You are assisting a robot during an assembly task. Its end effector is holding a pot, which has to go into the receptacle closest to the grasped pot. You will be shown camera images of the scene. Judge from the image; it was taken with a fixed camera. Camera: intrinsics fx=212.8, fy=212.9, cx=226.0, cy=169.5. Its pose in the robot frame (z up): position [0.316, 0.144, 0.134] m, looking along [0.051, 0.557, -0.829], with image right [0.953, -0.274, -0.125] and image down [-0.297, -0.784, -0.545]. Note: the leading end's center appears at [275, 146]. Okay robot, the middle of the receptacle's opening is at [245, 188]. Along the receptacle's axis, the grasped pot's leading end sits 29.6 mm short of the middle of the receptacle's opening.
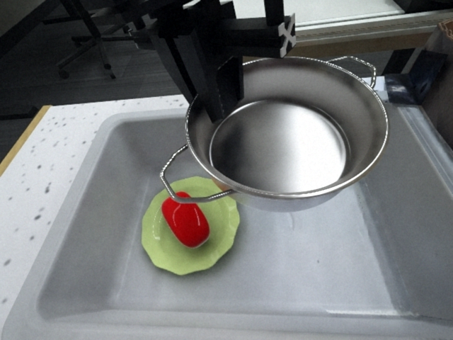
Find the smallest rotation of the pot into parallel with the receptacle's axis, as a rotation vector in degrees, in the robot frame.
[0, 0, 0]
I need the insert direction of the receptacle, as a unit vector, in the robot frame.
[0.00, 0.00, -1.00]
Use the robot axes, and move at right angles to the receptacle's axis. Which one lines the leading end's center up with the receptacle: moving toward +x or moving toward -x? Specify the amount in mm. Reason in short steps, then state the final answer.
Move to the right ≈ -18.9 mm, along [0.93, -0.36, 0.00]
Move away from the viewer ≈ -12.9 mm, along [0.36, 0.93, 0.00]
x: -18.9 × 0.93 + -12.9 × 0.36 = -22.2 mm
Answer: 22.2 mm -x
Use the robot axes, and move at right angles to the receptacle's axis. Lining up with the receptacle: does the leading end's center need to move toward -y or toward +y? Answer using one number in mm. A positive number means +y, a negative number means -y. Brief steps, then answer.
Move to the right ≈ -18.9 mm, along [0.93, -0.36, 0.00]
Move away from the viewer ≈ -12.9 mm, along [0.36, 0.93, 0.00]
y: -18.9 × -0.36 + -12.9 × 0.93 = -5.2 mm
Answer: -5.2
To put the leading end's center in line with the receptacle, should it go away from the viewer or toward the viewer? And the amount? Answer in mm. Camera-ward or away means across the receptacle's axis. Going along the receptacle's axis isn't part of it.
12.9 mm toward
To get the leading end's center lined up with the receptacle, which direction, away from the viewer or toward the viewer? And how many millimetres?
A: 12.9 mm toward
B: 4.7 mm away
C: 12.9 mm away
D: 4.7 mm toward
A
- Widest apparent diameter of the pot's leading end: 145 px
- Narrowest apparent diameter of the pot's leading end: 112 px
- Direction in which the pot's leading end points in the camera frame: [0.13, 0.54, 0.83]
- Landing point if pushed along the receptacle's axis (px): [272, 173]
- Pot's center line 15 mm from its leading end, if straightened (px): [276, 128]
